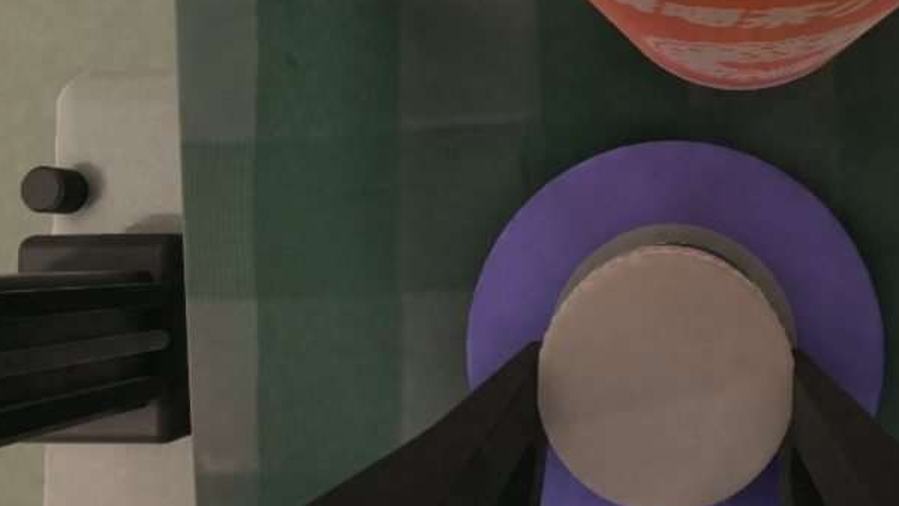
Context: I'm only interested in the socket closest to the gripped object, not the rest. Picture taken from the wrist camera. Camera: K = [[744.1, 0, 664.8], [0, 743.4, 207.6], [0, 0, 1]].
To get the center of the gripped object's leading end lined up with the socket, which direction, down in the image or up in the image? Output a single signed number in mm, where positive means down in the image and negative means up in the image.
-0.2
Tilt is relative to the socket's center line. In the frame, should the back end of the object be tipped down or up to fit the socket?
up
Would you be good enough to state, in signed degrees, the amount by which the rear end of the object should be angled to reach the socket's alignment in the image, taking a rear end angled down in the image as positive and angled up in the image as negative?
-2°
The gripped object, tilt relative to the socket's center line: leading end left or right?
Left
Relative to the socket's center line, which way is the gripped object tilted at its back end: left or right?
Right
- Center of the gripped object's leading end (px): [665, 362]
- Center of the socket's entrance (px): [671, 348]
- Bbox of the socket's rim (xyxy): [566, 242, 778, 456]
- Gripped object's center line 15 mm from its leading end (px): [665, 382]
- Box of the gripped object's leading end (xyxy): [549, 245, 782, 479]
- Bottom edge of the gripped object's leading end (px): [665, 480]
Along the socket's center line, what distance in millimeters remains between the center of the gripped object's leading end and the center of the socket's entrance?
Unclear from nearly end-on: roughly 4 to 19 mm. A look from the side would help.
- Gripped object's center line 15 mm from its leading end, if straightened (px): [659, 378]
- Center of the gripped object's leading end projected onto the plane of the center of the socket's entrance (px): [671, 349]
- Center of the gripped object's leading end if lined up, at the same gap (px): [666, 360]
